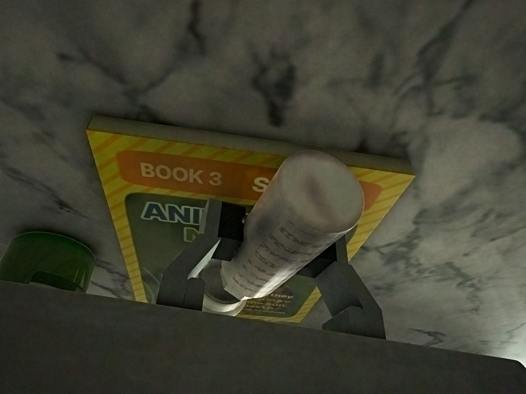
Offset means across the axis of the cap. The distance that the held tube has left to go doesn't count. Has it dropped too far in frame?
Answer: Yes
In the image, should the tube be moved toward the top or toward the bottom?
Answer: Top
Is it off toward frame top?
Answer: No
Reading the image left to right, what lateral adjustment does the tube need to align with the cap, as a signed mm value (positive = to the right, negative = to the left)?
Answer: -4.8 mm
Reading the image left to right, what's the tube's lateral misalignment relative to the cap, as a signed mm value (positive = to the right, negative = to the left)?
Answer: +4.8 mm
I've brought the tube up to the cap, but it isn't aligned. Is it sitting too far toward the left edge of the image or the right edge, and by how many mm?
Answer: The right edge, 4.8 mm
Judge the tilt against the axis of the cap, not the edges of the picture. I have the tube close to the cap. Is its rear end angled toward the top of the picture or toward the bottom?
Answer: Bottom
